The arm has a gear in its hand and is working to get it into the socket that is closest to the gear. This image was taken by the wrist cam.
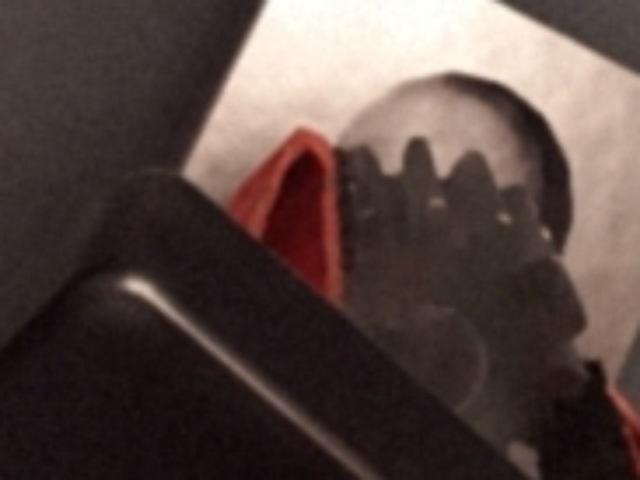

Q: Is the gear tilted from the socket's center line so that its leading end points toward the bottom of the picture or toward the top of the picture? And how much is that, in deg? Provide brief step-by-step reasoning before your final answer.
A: Leading end at (407, 278)
20 mm back along its center line: (419, 345)
If it were straight, that would be at (445, 314)
The difference has a component of 29.6 px toward the bottom of the picture
At about 7.95 px/mm, that's 29.6 / 7.95 = 3.7 mm
Its tail end leans asin(3.7 / 20) = 11° that way, so its leading end points toward the top of the picture
Answer: up, 11°

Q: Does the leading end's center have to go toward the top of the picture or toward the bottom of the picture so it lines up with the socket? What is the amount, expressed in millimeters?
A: up, 3.3 mm

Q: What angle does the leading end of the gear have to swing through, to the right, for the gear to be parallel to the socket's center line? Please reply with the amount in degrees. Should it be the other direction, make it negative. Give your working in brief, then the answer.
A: Leading end at (407, 278)
20 mm back along its center line: (419, 345)
If it were straight, that would be at (445, 314)
The difference has a component of 24.4 px to the left
At about 7.55 px/mm, that's 24.4 / 7.55 = 3.2 mm
Its tail end leans asin(3.2 / 20) = 9° that way, so its leading end points to the right
Answer: -9
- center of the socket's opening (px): (447, 206)
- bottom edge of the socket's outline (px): (447, 344)
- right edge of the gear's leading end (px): (553, 279)
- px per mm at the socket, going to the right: 5.6
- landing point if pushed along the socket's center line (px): (357, 231)
